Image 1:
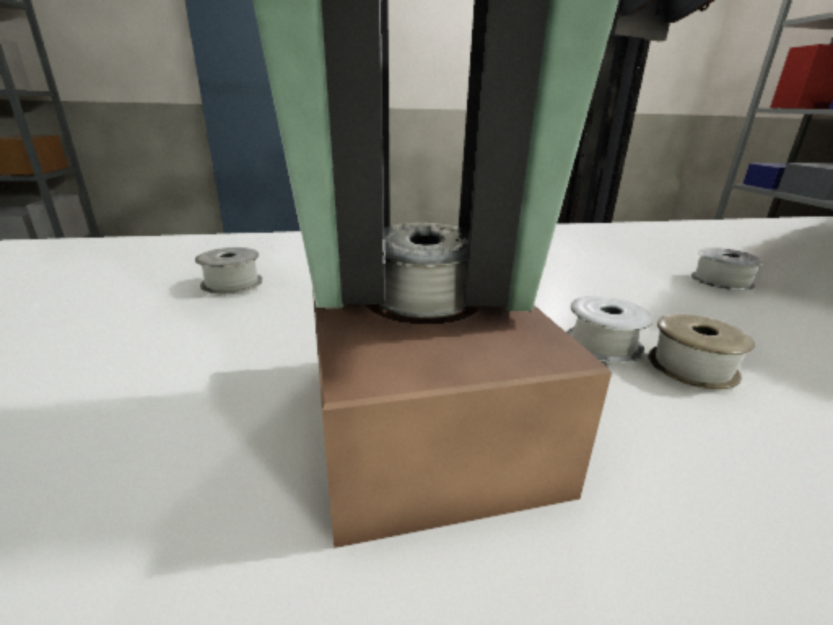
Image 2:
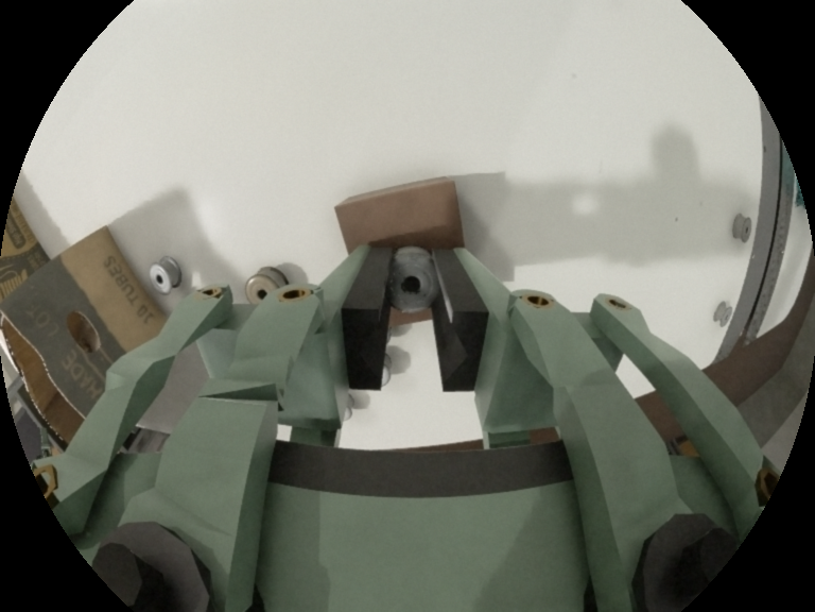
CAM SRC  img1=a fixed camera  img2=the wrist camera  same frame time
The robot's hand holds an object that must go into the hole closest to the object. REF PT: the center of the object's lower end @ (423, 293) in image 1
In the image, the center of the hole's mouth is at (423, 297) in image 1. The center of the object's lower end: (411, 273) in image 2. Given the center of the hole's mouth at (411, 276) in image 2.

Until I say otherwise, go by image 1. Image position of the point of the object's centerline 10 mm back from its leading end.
(424, 247)
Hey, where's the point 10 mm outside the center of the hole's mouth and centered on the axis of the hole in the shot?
(424, 250)
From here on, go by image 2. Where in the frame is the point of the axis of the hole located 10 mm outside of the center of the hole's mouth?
(411, 287)
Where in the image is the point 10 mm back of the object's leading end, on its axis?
(411, 282)
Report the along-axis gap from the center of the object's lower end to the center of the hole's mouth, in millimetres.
1.4
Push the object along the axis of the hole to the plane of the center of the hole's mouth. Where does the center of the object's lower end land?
(411, 272)
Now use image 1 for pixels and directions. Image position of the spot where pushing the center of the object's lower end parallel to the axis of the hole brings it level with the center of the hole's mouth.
(423, 300)
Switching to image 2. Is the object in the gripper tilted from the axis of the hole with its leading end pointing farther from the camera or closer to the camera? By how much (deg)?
5 deg farther
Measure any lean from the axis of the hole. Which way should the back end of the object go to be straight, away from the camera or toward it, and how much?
Away from the camera, 5 degrees.
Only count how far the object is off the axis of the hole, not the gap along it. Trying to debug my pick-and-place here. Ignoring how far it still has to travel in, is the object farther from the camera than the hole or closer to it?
Closer
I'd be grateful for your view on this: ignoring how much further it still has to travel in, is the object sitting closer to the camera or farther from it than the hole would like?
closer
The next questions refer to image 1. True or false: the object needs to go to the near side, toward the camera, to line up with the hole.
False
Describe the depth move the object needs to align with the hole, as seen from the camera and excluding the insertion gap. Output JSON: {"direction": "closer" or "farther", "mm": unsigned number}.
{"direction": "farther", "mm": 1.5}
